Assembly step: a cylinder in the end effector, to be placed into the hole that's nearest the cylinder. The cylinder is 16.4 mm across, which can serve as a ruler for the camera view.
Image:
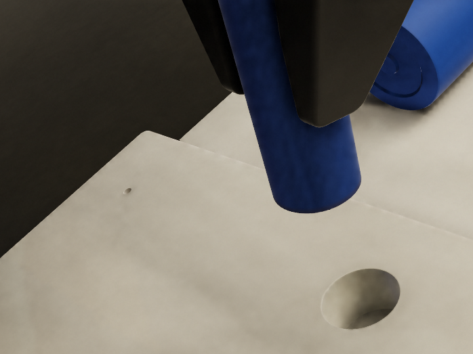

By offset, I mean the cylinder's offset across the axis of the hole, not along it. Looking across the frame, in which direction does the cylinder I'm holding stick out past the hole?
To the right.
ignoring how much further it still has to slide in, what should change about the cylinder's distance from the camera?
make it farther
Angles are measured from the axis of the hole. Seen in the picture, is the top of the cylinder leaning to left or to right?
right
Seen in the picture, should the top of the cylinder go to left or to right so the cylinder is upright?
left
